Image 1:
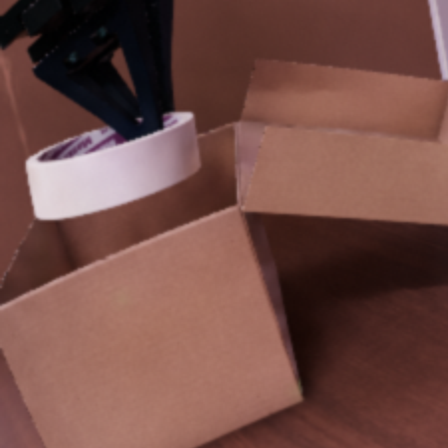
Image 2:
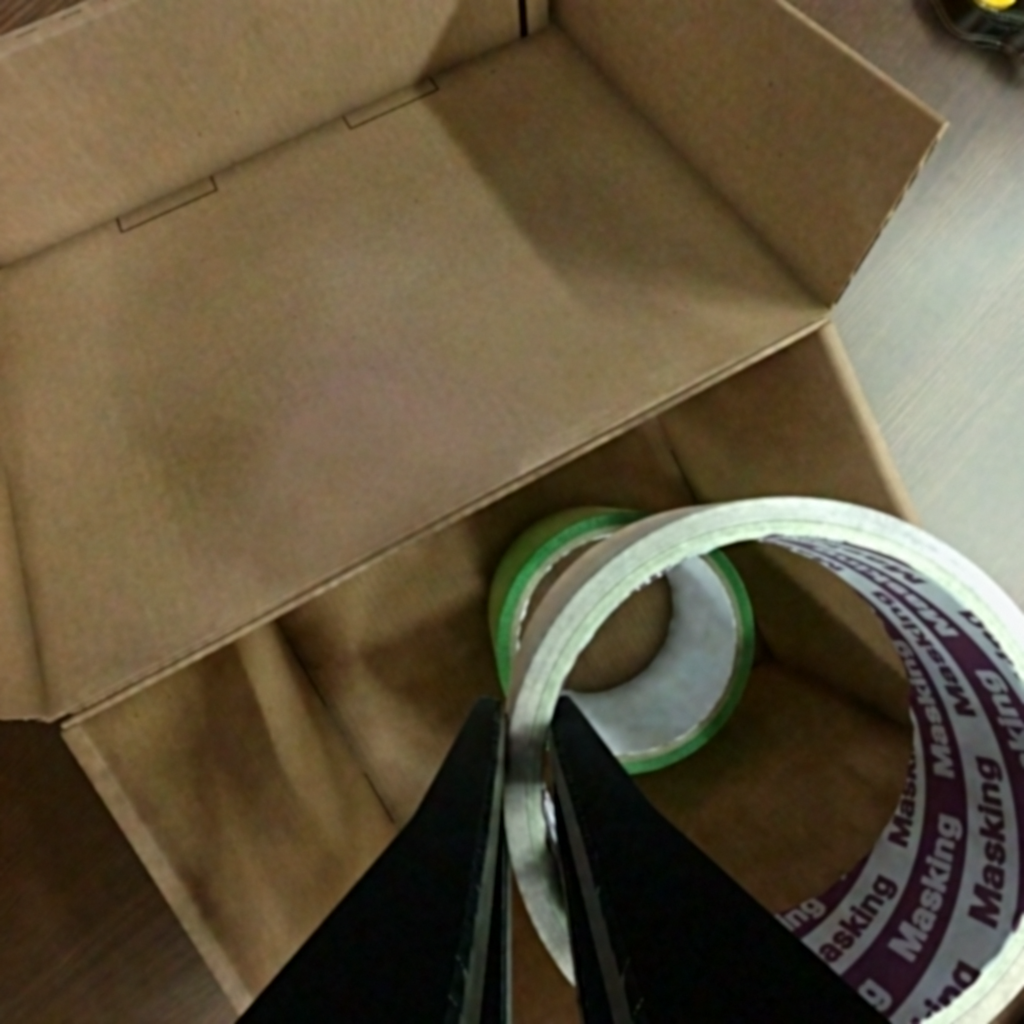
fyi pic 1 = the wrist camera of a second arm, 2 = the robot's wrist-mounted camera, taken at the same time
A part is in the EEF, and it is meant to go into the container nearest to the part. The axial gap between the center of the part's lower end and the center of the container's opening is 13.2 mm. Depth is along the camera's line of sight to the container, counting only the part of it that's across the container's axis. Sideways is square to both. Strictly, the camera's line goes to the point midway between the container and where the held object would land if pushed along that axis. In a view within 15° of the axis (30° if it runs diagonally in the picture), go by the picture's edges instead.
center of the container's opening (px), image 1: (125, 200)
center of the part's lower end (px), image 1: (117, 188)
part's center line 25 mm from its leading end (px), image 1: (109, 137)
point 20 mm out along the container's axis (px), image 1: (114, 164)
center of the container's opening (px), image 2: (599, 760)
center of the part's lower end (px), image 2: (723, 723)
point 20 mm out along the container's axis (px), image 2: (629, 820)
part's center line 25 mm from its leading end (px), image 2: (794, 788)
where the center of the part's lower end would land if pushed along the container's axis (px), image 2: (693, 696)
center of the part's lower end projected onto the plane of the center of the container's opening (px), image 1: (125, 213)

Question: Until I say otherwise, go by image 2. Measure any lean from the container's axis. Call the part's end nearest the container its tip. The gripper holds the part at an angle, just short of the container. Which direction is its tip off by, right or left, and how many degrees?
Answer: Right, 2 degrees

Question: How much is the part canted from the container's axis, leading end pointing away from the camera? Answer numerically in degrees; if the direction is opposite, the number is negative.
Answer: 7

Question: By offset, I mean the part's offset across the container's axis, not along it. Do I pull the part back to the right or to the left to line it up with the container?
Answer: left

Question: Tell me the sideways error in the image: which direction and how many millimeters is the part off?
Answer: Right, 26.2 mm
